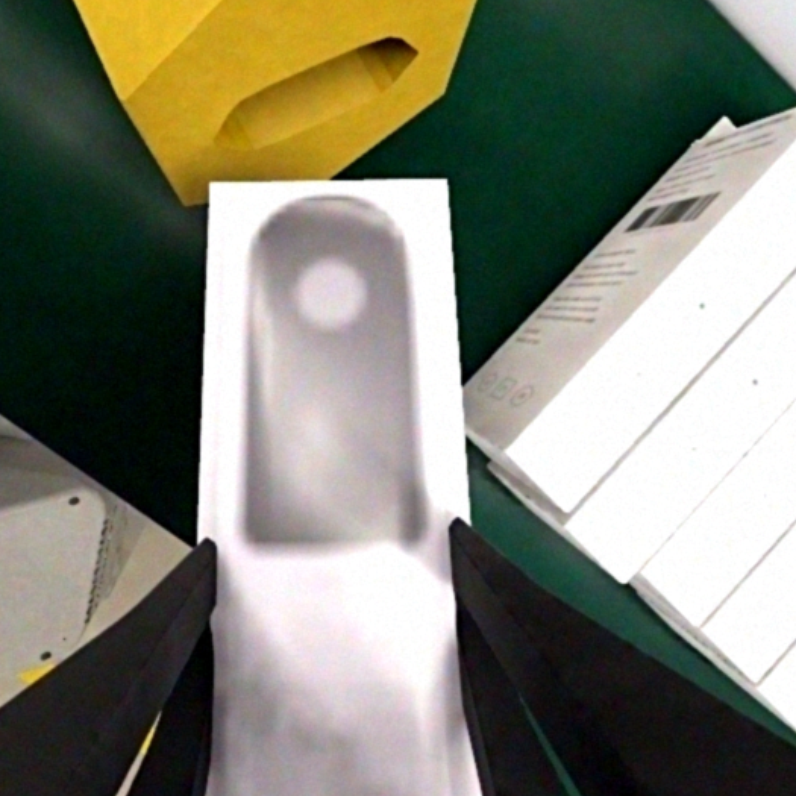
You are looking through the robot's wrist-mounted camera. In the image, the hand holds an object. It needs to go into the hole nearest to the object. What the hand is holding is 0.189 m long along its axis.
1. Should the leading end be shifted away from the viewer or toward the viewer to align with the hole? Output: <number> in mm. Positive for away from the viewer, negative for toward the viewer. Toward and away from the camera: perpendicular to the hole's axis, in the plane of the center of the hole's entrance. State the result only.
7
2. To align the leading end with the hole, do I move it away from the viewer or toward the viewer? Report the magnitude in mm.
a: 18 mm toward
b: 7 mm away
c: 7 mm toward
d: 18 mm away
b
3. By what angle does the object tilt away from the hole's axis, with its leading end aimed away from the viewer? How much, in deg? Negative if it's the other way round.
7.4
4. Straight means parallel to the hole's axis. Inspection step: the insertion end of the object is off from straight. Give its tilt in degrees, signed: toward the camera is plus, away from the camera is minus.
-7.4°
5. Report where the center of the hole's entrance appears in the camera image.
x=317, y=97
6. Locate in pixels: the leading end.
x=328, y=181
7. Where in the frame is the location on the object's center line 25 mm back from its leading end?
x=330, y=286
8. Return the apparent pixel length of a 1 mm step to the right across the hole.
4.1
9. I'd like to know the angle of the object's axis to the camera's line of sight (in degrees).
62.2
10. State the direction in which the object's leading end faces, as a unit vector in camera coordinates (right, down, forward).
[-0.02, -0.98, 0.21]
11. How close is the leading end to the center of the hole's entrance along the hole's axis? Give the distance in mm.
24 mm
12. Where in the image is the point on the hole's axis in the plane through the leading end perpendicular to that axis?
x=360, y=176
